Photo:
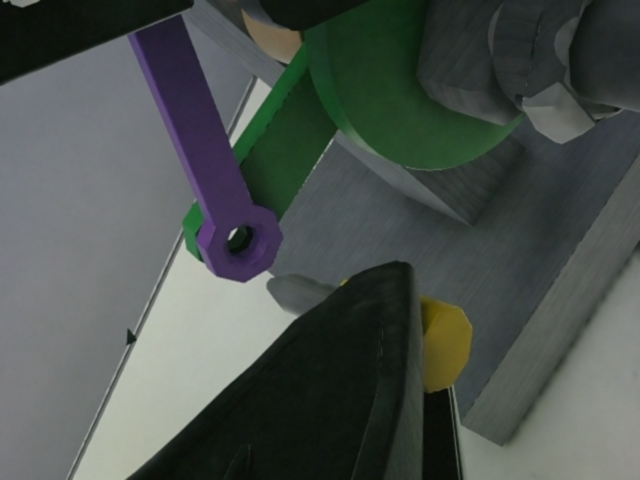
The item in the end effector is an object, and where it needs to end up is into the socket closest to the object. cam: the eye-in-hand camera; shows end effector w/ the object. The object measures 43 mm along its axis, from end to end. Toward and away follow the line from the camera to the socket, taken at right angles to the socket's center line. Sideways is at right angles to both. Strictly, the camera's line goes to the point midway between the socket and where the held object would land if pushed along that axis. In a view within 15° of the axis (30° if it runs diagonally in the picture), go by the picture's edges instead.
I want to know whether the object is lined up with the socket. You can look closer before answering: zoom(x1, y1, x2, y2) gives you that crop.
zoom(110, 150, 350, 390)
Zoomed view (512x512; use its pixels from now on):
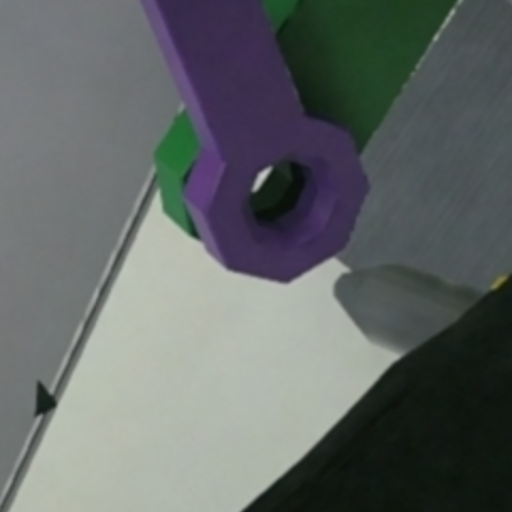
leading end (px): (343, 286)
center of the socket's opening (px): (289, 200)
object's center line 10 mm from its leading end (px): (415, 314)
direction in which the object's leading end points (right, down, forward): [-0.67, -0.20, 0.72]
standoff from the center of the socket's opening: 24 mm
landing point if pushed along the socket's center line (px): (234, 201)
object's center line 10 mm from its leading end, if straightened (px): (398, 330)
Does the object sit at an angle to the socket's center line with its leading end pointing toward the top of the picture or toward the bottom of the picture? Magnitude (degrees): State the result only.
down, 11°
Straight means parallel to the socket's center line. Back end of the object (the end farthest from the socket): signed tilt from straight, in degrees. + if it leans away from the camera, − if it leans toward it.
4°
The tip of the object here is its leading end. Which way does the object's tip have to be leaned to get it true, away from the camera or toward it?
Away
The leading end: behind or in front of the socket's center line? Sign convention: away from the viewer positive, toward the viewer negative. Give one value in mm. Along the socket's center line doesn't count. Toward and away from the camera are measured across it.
-5
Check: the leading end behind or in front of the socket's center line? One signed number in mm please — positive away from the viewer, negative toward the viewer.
-5
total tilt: 12°
